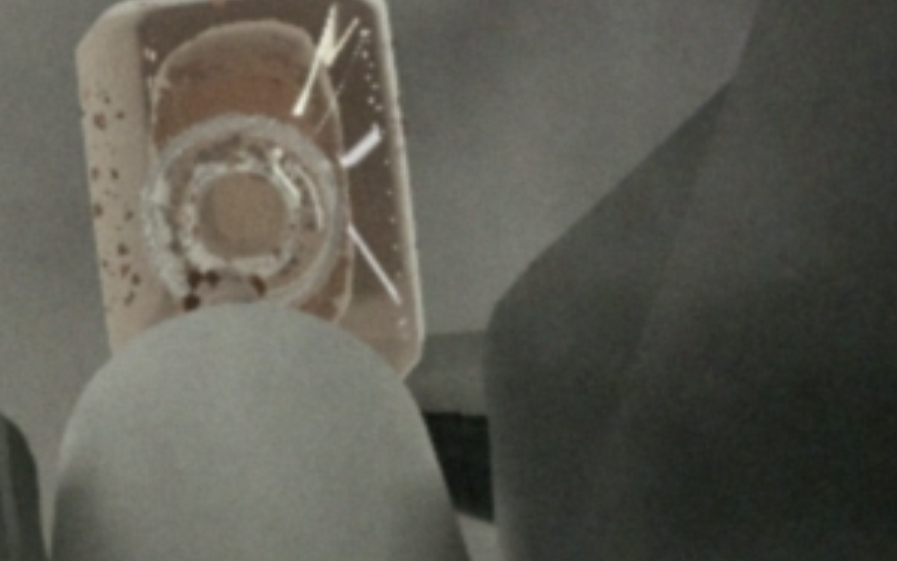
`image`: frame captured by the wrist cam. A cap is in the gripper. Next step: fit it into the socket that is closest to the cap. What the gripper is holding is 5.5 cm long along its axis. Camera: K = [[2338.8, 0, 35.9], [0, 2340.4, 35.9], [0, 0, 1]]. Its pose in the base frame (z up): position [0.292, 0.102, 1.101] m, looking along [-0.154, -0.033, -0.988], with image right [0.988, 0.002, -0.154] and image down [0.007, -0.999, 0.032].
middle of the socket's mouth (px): x=237, y=225
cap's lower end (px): x=222, y=300
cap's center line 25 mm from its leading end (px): x=243, y=489
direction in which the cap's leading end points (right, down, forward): [0.04, -0.19, 0.98]
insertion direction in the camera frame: [0.15, -0.03, 0.99]
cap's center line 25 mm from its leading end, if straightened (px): x=173, y=391
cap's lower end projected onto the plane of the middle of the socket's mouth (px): x=245, y=255

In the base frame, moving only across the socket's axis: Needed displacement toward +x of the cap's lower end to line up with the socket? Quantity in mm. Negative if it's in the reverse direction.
-0.5

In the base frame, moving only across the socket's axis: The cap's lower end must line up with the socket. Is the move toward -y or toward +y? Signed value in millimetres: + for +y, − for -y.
+1.7

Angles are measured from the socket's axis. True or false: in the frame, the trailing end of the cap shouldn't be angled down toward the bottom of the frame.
True

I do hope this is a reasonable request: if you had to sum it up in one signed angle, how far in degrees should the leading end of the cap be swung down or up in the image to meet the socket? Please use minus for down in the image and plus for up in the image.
-9°

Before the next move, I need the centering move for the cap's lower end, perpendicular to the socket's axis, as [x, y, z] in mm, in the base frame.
[-0.5, 1.7, 0.0]

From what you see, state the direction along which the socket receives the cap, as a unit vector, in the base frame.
[0.00, 0.00, -1.00]

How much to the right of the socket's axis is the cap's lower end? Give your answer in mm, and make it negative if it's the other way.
+0.5

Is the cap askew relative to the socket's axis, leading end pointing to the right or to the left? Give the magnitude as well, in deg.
left, 6°

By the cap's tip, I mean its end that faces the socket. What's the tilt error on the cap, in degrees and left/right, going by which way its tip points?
6° left

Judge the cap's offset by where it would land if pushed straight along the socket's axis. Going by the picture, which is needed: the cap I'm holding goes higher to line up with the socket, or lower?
higher

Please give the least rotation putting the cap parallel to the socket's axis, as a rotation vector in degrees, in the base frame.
[-9, -6, 0]
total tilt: 11°
